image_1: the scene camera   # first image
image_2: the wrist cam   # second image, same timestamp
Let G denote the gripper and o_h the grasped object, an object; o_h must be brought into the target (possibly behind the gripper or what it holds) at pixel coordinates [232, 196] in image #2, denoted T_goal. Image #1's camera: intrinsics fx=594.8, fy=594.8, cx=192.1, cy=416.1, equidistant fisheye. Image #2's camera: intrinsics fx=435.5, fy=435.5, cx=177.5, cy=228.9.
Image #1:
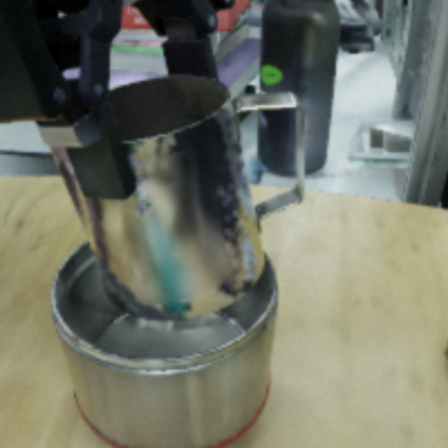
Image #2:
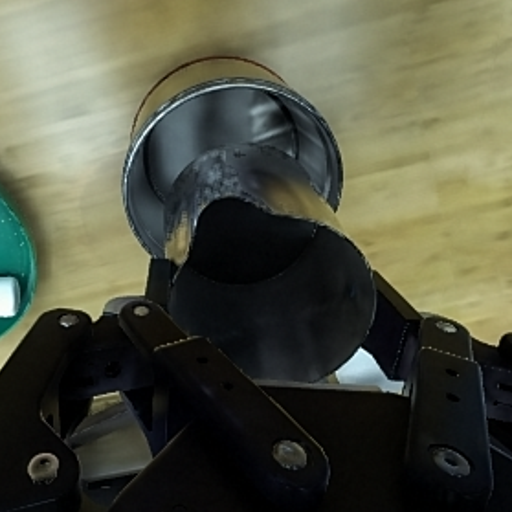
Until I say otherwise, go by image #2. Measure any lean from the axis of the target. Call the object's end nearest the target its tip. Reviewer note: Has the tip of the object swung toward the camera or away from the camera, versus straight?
The tip has swung 7.9° away from the camera.
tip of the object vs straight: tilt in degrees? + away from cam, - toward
+7.9°
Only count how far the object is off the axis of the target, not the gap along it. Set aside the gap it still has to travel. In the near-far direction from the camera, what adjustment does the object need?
Move it nearer the camera.
